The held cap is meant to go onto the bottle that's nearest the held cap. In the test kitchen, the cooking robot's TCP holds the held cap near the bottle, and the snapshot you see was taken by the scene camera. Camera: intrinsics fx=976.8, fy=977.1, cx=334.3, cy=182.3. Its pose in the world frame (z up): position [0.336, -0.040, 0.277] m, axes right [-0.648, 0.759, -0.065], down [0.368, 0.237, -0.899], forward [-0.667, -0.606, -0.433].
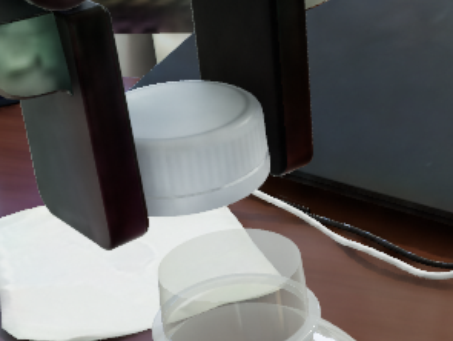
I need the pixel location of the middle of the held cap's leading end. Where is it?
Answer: (182, 175)
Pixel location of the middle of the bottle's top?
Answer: (229, 262)
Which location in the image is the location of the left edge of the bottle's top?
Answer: (156, 273)
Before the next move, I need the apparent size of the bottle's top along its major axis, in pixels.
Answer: 146
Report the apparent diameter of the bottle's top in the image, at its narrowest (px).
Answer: 72
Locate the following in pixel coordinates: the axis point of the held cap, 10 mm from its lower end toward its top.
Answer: (175, 119)
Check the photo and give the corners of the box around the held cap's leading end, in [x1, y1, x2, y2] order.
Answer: [94, 138, 270, 217]
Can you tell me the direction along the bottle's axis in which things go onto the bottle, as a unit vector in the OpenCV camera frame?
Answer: [0.07, 0.90, 0.43]
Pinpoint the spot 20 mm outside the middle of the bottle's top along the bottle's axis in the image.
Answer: (215, 156)
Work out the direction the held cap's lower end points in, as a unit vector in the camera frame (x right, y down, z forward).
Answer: [0.05, 0.89, 0.45]
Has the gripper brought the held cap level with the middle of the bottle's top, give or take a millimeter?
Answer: no
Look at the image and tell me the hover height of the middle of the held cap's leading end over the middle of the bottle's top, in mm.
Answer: 16.6
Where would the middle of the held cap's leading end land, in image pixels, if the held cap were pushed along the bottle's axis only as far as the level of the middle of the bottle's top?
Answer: (195, 262)
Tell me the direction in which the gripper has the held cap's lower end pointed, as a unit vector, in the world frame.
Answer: [-0.01, -0.02, -1.00]
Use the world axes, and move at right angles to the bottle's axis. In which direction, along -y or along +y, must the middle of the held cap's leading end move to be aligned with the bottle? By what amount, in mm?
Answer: 4.9 mm +y
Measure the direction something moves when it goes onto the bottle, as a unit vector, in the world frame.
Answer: [0.00, 0.00, -1.00]
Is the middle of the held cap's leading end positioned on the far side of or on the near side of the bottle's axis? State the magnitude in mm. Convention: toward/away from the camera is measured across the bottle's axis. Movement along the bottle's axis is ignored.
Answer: 1.7 mm to the far side
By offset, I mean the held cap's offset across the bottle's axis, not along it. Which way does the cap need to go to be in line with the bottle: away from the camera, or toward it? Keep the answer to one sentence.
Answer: It needs to go toward the camera.
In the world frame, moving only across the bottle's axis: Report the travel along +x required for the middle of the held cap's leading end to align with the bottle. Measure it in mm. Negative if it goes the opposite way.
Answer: -3.3
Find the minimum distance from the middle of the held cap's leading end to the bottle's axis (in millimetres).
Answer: 5.9
